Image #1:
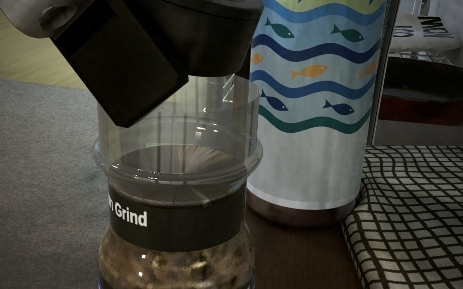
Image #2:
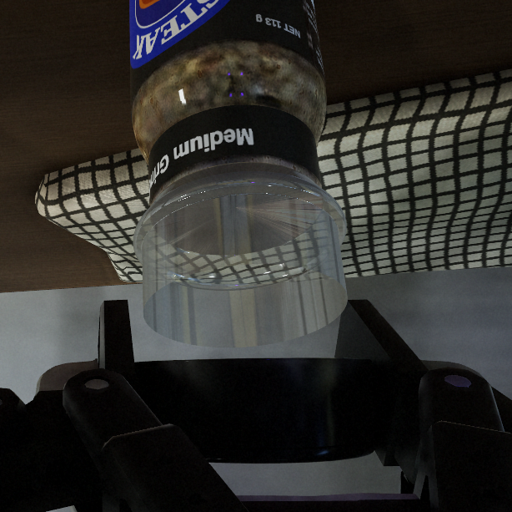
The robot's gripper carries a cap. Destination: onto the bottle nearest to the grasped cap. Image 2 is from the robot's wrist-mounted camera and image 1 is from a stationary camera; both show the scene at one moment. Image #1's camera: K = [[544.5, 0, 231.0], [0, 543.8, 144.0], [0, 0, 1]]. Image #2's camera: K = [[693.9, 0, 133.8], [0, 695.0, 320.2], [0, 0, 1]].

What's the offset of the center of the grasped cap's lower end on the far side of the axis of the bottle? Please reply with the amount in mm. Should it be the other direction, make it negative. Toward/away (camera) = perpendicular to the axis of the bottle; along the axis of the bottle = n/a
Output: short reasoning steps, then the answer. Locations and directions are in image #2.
Image #2: leading end at [246, 361], bottle at [238, 247]
Image #1: leading end at [156, 34], bottle at [178, 141]
Let g be the gap along the axis, d the offset away from image #2's camera, and s the offset to the right in image #2
s ≈ -0.1 mm
In image #2 it looks 25.0 mm out along the axis: 0.88 g + 0.48 d = 25.0
In image #1 it looks -6.7 mm across the axis (right is positive): 0.98 d + 0.2 s = -6.7
Solving: g = 32.1 mm, d = -6.8 mm
Answer: -6.8
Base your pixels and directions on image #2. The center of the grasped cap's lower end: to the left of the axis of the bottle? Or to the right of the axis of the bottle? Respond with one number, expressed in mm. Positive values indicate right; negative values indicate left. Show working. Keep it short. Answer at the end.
Leading end at [246, 361], bottle at [238, 247]
Gap along the axis ≈ 32.3 mm
Pushed straight on, it lands at [236, 233]
Its miss has a component of 0.6 px left
Scale that way ≈ 4.17 px/mm
Offset = 0.6 / 4.17 = 0.1 mm
Answer: -0.1
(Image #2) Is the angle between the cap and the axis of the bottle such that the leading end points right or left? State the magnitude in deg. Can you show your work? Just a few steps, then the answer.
Leading end at [246, 361]
10 mm back along its center line: [248, 407]
If it were straight, that would be at [250, 405]
The difference has a component of 2.6 px left
At about 4.68 px/mm, that's 2.6 / 4.68 = 0.6 mm
Its back end leans asin(0.6 / 10) = 3° that way, so its leading end points right
Answer: right, 3°
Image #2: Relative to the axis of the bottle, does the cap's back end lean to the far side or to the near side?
far side
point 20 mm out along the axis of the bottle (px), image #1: [179, 78]
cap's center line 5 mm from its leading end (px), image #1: [161, 18]
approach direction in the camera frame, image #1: [-0.05, 0.93, 0.37]
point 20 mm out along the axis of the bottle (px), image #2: [244, 322]
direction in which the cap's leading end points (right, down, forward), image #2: [-0.01, -1.00, 0.09]
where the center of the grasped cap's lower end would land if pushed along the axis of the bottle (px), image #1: [156, 139]
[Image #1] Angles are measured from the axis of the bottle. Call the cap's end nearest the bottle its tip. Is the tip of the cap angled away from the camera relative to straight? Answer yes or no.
yes
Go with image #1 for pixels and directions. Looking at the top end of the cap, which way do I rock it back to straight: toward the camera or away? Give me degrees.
Away from the camera, 7°
